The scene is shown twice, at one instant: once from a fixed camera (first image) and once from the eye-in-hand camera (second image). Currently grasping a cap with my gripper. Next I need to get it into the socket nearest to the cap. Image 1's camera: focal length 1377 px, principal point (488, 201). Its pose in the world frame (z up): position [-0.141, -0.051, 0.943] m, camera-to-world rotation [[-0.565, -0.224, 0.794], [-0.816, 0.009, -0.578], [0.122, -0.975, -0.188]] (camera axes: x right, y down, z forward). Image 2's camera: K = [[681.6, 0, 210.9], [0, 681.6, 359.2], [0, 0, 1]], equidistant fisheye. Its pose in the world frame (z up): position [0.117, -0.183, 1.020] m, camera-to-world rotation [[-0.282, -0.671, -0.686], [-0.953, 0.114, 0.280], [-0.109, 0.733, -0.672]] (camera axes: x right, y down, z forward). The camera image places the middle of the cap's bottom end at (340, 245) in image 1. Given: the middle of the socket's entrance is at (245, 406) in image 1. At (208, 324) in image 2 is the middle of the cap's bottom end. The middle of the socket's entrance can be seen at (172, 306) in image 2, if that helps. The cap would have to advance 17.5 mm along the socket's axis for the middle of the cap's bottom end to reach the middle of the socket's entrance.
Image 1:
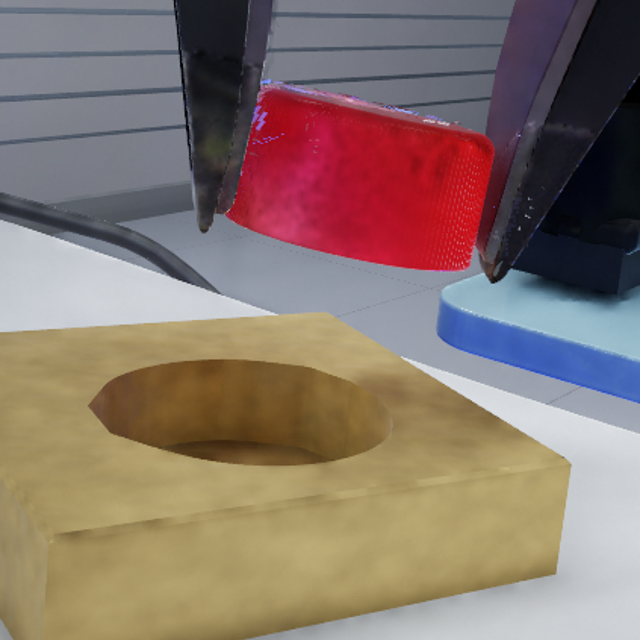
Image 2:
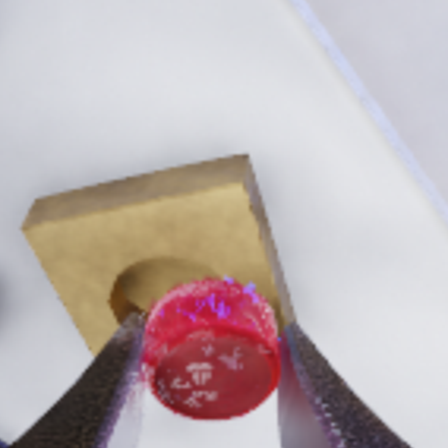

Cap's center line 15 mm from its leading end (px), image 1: (365, 131)
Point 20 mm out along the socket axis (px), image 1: (260, 244)
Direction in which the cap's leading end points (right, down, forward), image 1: [-0.23, 0.97, 0.08]
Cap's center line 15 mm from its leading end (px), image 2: (210, 367)
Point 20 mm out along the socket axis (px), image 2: (160, 359)
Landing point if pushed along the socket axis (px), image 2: (216, 278)
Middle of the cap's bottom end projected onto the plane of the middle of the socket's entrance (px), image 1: (326, 376)
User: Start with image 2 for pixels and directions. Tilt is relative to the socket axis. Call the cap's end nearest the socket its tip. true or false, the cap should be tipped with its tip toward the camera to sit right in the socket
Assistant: true
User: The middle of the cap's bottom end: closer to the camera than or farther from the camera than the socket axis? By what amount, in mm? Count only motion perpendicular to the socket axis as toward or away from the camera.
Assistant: Closer, 13.1 mm
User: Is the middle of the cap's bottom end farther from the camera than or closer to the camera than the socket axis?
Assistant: Closer
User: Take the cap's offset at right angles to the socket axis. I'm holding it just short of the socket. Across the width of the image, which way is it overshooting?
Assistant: To the right.
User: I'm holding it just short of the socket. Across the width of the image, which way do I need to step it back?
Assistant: To the left.
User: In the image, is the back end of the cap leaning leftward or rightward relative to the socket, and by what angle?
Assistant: Rightward, 7°
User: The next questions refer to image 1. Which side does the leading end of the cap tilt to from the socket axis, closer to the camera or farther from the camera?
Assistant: Closer
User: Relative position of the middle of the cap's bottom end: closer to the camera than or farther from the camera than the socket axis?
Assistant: Farther
